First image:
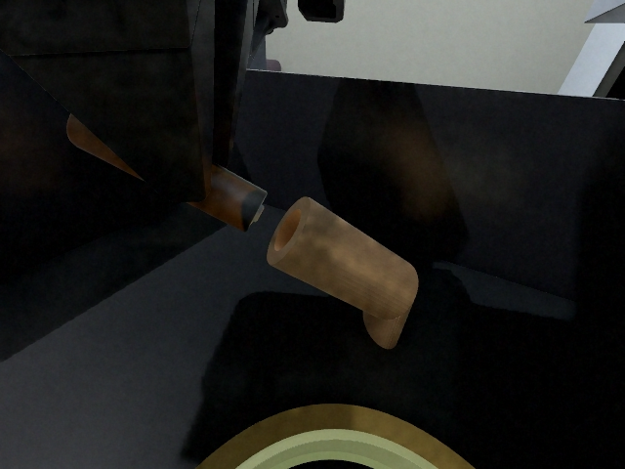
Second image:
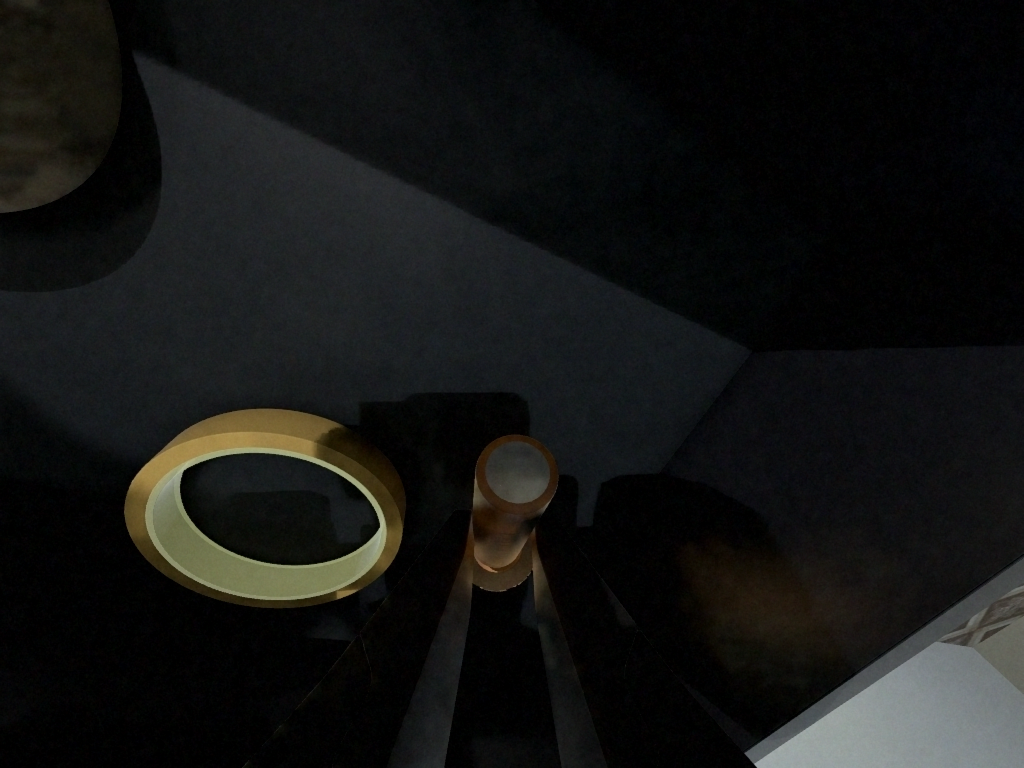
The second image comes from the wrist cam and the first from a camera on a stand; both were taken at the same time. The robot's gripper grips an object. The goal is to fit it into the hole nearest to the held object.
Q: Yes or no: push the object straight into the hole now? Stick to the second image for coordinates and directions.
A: No. Swing the object's back end 7.8° to the left and 8.4° toward the bottom of the picture, pivoting on its leading end. Then slide it straight in.
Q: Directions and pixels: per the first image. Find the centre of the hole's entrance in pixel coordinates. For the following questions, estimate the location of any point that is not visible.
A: (287, 229)
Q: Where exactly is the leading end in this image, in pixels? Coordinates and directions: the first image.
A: (260, 214)
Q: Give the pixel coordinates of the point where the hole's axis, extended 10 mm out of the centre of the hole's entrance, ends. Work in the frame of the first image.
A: (259, 214)
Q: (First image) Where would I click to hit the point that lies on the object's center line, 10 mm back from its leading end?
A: (230, 198)
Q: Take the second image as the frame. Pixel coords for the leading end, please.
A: (495, 541)
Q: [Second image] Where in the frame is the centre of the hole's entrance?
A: (497, 544)
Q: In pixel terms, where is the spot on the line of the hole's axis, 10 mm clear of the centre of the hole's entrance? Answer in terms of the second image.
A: (495, 541)
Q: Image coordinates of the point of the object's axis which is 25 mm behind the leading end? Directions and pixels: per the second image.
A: (504, 514)
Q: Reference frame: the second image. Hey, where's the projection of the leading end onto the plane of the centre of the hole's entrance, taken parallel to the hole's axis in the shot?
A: (498, 543)
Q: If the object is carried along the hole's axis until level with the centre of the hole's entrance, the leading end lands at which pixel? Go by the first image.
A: (286, 229)
